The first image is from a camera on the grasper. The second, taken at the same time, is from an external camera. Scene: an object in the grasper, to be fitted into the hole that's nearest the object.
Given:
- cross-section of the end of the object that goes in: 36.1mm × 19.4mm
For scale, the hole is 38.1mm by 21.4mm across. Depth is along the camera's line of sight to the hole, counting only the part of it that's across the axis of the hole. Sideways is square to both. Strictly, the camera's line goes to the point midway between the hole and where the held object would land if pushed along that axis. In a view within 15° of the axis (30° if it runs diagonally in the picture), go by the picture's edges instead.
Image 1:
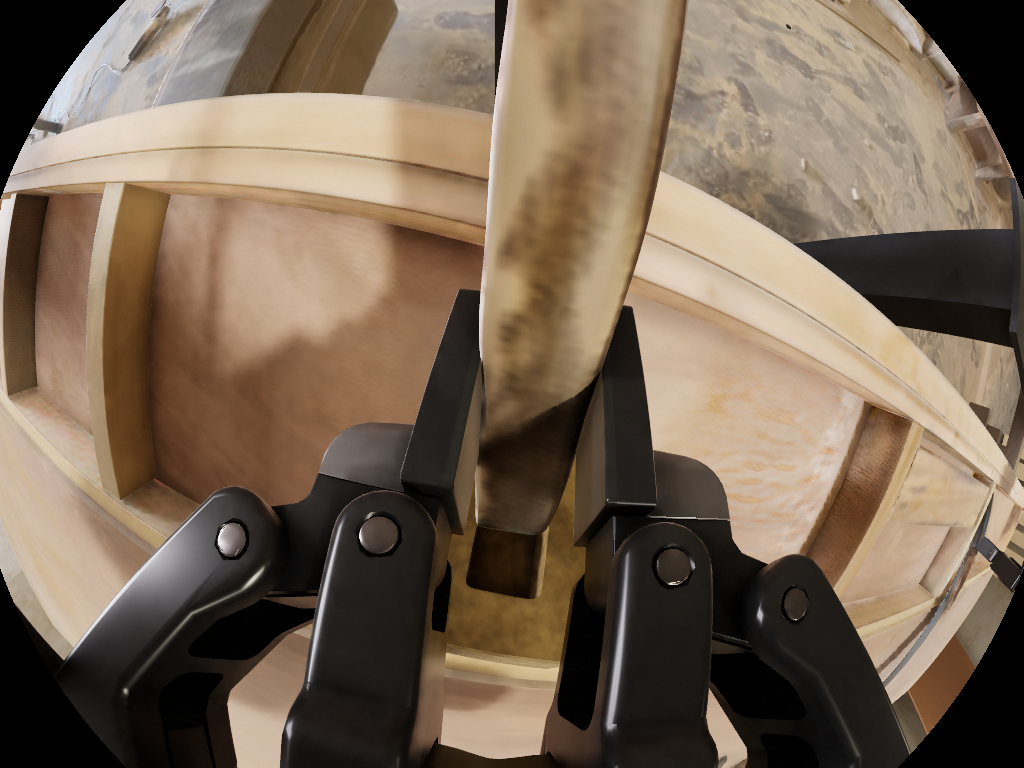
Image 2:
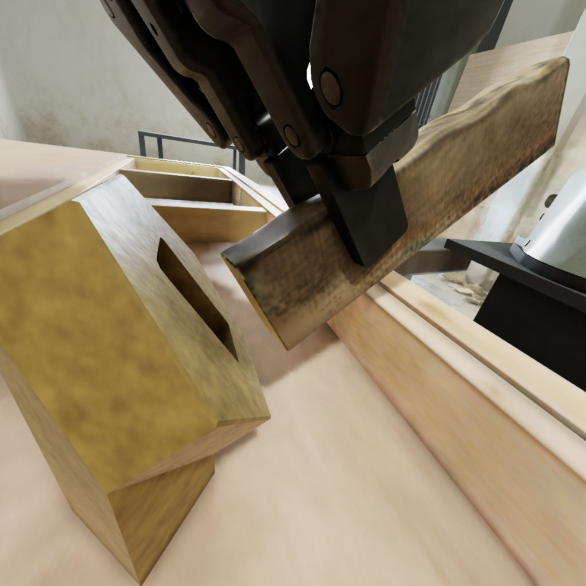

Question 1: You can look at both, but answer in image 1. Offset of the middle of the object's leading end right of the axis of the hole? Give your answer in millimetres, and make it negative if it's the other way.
-7

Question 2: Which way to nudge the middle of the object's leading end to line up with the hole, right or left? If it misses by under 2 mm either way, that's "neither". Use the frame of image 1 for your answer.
Right

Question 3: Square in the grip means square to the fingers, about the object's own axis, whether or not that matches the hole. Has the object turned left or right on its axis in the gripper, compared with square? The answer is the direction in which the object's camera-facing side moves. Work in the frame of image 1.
Left

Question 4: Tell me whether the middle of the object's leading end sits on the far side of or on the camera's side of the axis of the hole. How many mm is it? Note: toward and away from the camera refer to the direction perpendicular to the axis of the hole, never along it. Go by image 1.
Far side, 10 mm
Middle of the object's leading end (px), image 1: (520, 475)
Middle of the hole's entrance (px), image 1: (512, 532)
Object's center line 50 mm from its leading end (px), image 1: (547, 322)
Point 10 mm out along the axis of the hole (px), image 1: (522, 518)
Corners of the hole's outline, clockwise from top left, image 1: (488, 470), (552, 487), (541, 601), (463, 585)
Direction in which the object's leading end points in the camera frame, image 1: [-0.09, 0.74, 0.67]
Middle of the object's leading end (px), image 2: (254, 303)
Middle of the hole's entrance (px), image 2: (201, 301)
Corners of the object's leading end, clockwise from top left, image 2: (217, 251), (237, 270), (288, 352), (265, 326)
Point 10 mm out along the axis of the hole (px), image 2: (231, 284)
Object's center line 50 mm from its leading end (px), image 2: (364, 227)
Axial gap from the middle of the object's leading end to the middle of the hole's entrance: 12 mm
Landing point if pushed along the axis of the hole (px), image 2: (221, 323)
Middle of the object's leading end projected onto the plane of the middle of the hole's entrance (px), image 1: (509, 496)
